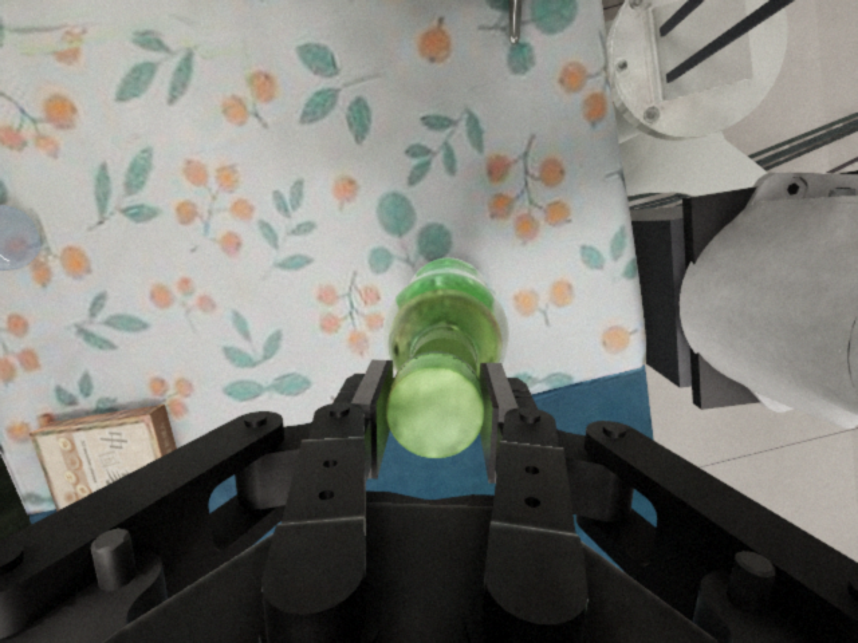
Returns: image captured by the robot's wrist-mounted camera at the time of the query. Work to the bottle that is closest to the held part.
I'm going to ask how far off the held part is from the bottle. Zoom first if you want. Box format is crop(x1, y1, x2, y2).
crop(370, 320, 540, 490)
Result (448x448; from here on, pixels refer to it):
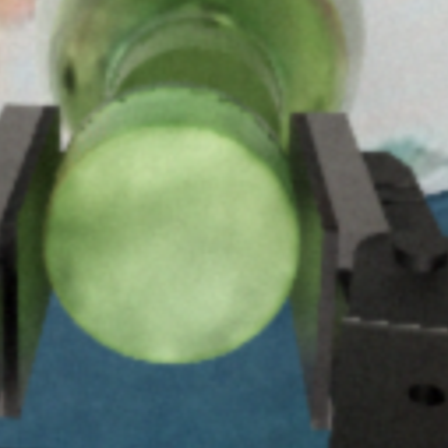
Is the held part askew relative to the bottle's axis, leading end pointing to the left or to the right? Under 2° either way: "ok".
ok
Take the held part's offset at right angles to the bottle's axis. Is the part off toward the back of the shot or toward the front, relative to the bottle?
Toward the back
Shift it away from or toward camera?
Toward
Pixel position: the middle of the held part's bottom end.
(174, 195)
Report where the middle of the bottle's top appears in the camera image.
(192, 133)
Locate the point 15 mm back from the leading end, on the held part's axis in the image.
(171, 242)
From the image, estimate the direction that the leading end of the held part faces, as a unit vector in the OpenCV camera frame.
[0.04, -0.20, 0.98]
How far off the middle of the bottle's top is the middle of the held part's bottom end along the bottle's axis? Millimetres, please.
19.4 mm
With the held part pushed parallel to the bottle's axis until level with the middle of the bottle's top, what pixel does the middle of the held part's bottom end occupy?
(179, 147)
